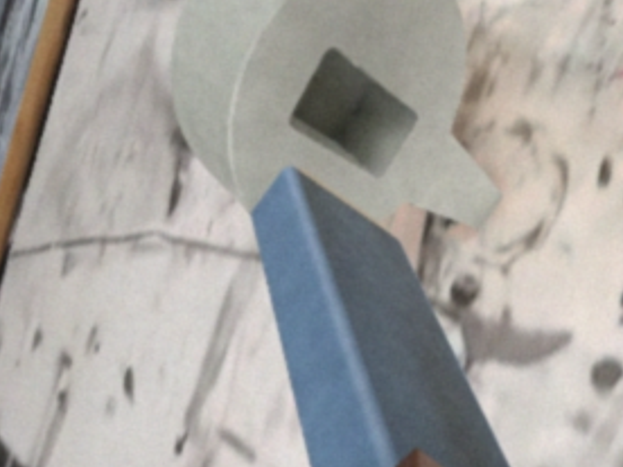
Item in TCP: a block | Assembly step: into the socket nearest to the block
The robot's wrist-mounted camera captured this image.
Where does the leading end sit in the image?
[325, 220]
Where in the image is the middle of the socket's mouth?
[358, 120]
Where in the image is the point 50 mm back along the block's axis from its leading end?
[374, 351]
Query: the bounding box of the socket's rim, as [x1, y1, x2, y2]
[285, 42, 420, 180]
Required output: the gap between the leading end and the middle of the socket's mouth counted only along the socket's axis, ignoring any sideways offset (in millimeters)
27.1 mm
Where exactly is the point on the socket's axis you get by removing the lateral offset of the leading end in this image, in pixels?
[417, 168]
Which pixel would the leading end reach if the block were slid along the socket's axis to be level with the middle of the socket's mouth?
[269, 167]
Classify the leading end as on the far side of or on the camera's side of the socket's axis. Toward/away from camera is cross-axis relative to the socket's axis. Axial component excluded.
Camera's side
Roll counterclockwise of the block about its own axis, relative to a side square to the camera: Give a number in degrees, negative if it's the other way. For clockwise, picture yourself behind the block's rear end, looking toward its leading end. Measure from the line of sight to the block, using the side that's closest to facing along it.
33
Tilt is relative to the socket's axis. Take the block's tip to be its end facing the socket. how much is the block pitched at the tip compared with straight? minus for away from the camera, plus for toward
-20°
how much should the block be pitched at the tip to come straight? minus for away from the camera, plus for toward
+20°
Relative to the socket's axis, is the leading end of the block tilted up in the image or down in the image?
Up
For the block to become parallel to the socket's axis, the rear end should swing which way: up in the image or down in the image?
Up
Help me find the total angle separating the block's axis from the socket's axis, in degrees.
23°
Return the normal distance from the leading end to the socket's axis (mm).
30.1 mm
